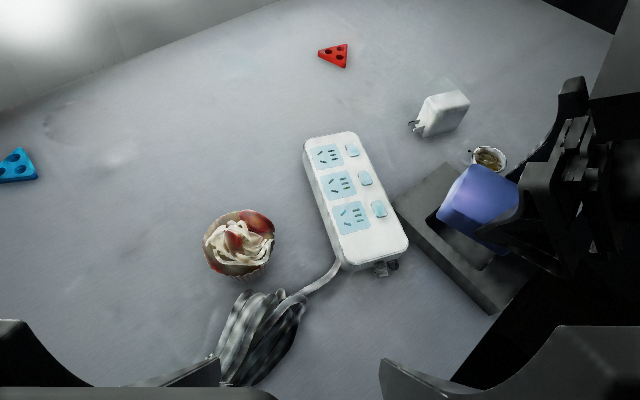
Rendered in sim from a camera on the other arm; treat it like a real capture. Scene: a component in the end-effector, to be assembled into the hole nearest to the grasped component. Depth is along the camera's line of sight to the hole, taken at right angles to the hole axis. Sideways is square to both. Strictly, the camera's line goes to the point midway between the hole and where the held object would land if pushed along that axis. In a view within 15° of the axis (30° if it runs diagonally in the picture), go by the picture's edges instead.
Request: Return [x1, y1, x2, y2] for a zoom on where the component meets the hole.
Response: [360, 130, 540, 310]
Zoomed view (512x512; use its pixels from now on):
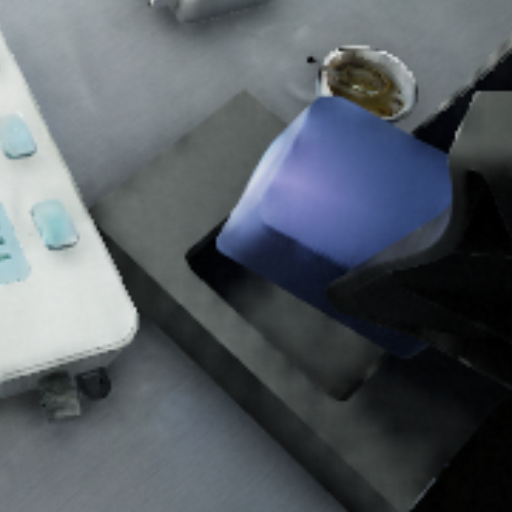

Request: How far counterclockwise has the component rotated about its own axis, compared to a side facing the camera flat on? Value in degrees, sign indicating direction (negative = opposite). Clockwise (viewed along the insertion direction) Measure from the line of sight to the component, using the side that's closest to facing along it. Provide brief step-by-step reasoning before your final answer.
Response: Across its lower end, its midline runs from x=243, y=190 to x=435, y=300
Square to the camera, that would run from x=262, y=168 to x=417, y=324
So it's rolled about 19° counterclockwise
Answer: +19

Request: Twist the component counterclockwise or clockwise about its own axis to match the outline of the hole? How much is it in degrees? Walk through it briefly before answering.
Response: Across its lower end, its midline runs from x=243, y=190 to x=435, y=300
Matched to the hole, that would run from x=258, y=171 to x=421, y=321
So it's rolled about 16° counterclockwise
Answer: 16° clockwise

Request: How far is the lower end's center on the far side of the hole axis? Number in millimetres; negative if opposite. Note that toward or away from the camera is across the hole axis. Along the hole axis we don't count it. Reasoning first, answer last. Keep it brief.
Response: Lower end at x=336, y=243, hole at x=304, y=284
Gap along the axis ≈ 23.3 mm
Pushed straight in, it lands at x=308, y=272
Its miss has a component of 11.1 px farther from the camera
Scale that way ≈ 2.15 px/mm
Offset = 11.1 / 2.15 = 5.2 mm
Answer: +5.2

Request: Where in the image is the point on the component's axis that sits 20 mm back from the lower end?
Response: x=365, y=221

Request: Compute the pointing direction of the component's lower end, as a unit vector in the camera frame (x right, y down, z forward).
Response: [-0.03, 0.43, 0.90]
